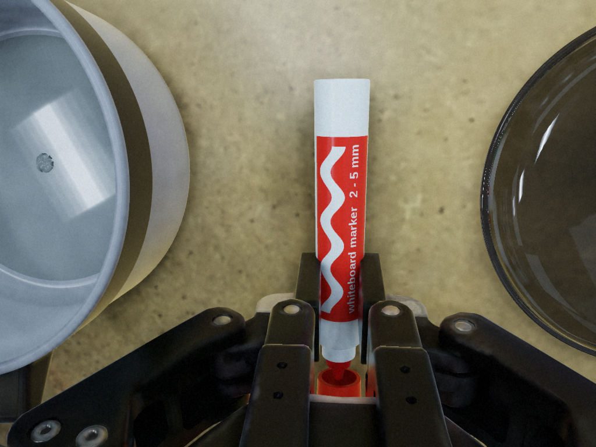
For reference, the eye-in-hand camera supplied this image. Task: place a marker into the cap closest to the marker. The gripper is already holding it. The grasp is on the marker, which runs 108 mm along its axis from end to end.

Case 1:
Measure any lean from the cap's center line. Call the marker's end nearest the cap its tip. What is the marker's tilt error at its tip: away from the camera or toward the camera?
The tip is off by 4° away from the camera.
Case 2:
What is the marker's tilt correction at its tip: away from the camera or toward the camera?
The tip needs 4° toward the camera.
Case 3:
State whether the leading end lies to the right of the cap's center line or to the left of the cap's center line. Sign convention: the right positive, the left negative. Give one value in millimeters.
-0.3
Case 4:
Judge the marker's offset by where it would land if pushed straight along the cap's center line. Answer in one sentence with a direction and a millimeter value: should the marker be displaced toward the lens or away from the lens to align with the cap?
It should be displaced 1.6 mm away from the lens.
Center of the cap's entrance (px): (339,376)
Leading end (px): (338,377)
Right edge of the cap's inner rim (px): (356,377)
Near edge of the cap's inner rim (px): (338,385)
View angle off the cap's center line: 62°
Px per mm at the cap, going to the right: 2.6
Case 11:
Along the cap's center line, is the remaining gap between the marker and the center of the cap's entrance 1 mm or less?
Yes
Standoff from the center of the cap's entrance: 0.5 mm
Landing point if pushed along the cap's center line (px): (338,378)
